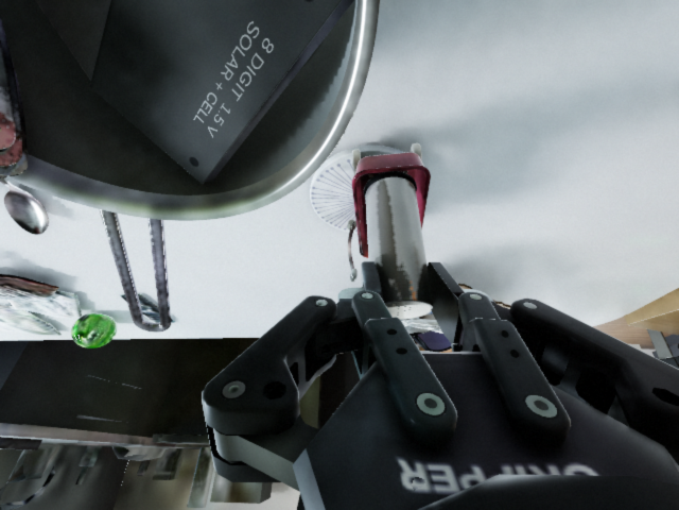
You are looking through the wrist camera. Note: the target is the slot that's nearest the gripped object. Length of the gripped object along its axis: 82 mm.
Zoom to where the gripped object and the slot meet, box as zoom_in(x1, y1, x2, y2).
zoom_in(210, 0, 610, 400)
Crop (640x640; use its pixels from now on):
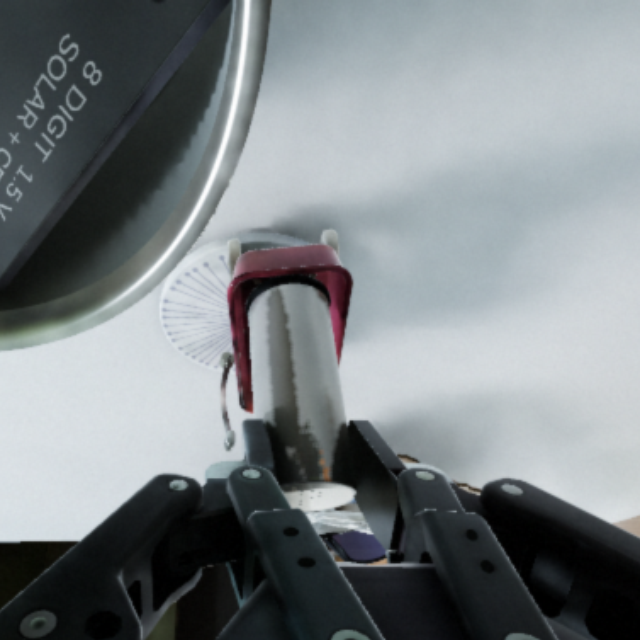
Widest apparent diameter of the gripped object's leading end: 85 px
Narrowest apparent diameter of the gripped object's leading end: 55 px

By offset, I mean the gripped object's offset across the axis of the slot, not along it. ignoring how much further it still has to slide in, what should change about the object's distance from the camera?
make it farther

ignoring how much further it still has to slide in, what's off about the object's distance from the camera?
it's too close
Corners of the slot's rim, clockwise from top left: (231, 280), (350, 270), (328, 408), (245, 412)
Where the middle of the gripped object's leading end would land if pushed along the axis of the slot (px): (287, 300)
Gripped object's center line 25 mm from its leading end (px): (292, 354)
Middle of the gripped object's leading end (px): (287, 303)
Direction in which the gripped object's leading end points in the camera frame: [0.00, -0.88, 0.48]

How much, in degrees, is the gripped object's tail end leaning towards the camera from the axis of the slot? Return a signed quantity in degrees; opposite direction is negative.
-4

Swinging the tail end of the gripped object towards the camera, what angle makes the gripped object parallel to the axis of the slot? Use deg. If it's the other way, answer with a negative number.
+4
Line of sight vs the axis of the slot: 51 degrees
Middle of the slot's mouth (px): (287, 354)
